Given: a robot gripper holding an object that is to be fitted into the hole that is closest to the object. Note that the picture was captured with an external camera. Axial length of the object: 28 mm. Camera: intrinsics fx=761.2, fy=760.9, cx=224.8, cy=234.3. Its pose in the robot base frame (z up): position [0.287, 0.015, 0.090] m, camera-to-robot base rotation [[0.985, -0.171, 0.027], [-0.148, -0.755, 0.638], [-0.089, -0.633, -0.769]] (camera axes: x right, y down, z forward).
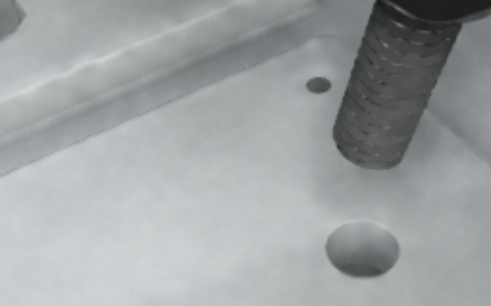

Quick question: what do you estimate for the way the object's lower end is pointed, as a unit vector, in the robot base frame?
[-0.20, 0.07, -0.98]
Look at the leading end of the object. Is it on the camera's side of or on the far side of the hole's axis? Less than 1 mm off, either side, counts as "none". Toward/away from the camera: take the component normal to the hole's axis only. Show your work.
Lower end at x=367, y=142, hole at x=362, y=247
Gap along the axis ≈ 17.4 mm
Pushed straight in, it lands at x=360, y=243
Its miss has a component of 4.2 px away from the camera
Scale that way ≈ 6.25 px/mm
Offset = 4.2 / 6.25 = 0.7 mm
So: none
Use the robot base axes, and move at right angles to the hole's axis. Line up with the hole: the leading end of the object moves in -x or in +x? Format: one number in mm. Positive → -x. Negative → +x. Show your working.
Move right ≈ 0.3 mm, along [0.95, -0.32, 0.00]
Move away from the camera ≈ -0.7 mm, along [0.32, 0.95, 0.00]
x: 0.3 × 0.95 + -0.7 × 0.32 = 0.1 mm
So: -0.1
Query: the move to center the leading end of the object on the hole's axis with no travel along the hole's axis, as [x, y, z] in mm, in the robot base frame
[0.1, -0.7, 0.0]
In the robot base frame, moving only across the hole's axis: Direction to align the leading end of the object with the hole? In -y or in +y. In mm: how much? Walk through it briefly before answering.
Move right ≈ 0.3 mm, along [0.95, -0.32, 0.00]
Move away from the camera ≈ -0.7 mm, along [0.32, 0.95, 0.00]
y: 0.3 × -0.32 + -0.7 × 0.95 = -0.8 mm
So: 0.8 mm -y
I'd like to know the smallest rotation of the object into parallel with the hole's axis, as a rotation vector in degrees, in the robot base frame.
[-4, -12, 0]
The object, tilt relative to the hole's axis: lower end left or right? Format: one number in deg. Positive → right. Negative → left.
-12
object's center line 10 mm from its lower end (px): x=395, y=70
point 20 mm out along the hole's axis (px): x=371, y=129
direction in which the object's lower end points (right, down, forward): [-0.12, 0.60, 0.79]
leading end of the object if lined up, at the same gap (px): x=370, y=147
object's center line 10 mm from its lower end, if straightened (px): x=373, y=68
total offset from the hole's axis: 0.7 mm
